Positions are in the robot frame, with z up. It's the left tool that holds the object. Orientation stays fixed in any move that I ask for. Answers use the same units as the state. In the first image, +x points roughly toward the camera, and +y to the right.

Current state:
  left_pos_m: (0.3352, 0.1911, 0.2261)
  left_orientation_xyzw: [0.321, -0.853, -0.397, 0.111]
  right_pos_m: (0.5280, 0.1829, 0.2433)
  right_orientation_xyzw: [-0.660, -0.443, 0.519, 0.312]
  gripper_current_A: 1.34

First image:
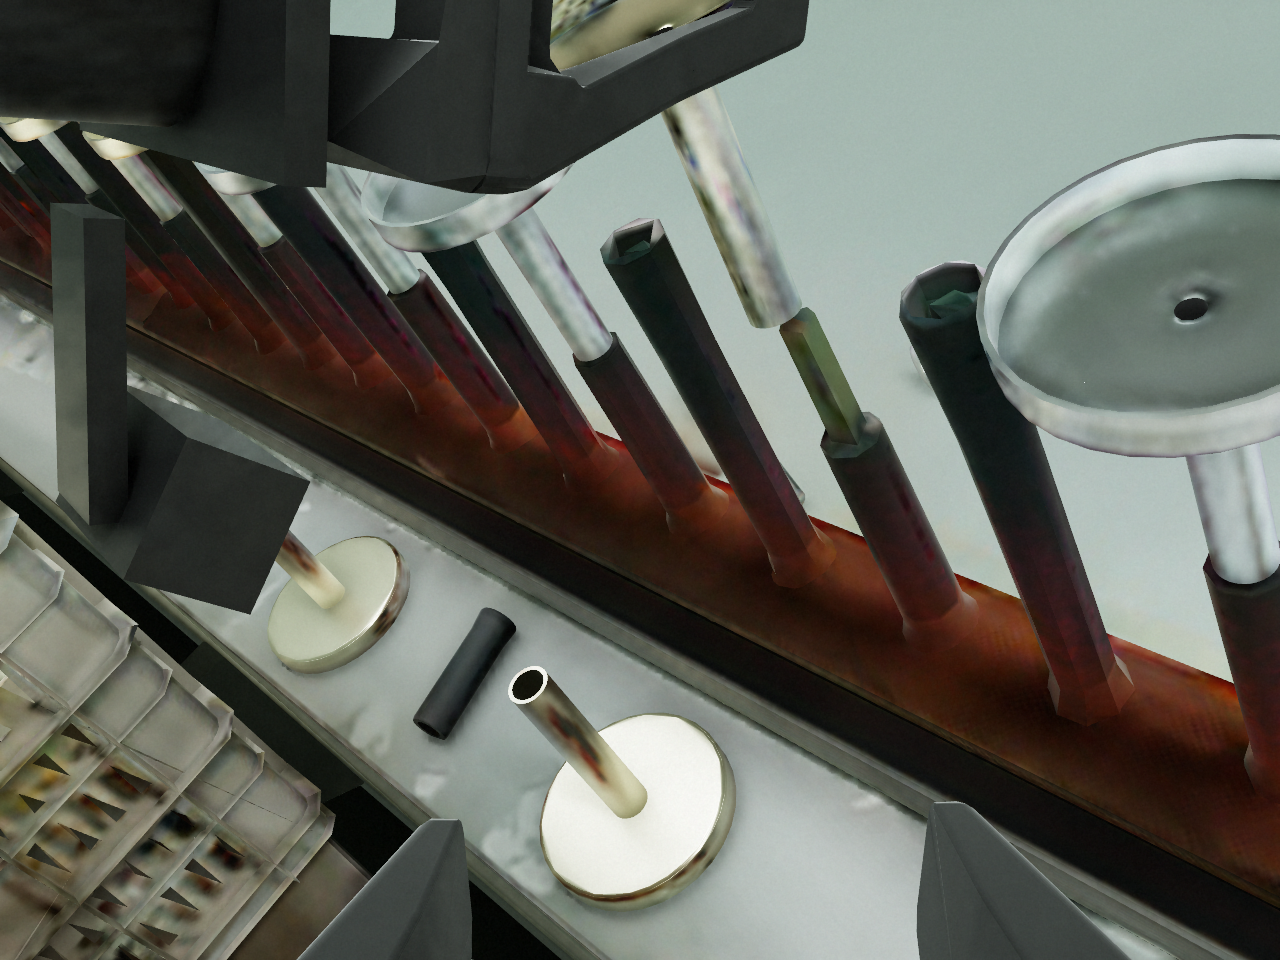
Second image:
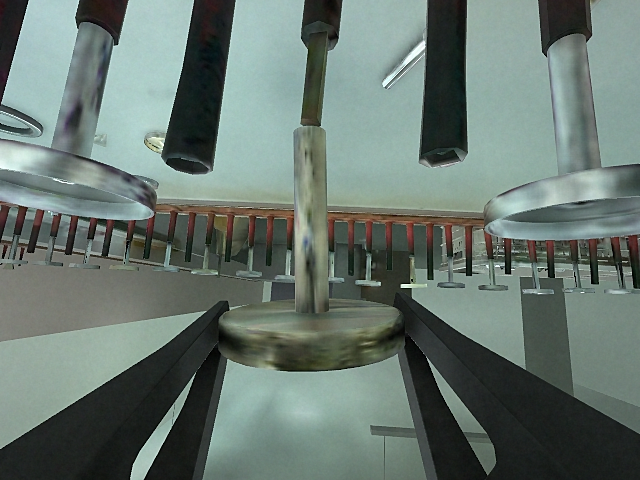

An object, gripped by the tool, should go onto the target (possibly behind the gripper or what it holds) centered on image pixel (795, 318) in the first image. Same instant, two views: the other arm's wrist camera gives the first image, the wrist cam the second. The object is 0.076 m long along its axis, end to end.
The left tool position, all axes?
(0.3352, 0.1911, 0.2261)
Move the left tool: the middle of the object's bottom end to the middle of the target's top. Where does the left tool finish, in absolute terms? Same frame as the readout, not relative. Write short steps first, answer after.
Now at (0.3352, 0.1911, 0.2261)
Move by (-0.0024, 0.0029, -0.0057)
x: 0.3352 - 0.0024 = 0.3328
y: 0.1911 + 0.0029 = 0.1940
z: 0.2261 - 0.0057 = 0.2204
=> (0.3328, 0.1940, 0.2204)
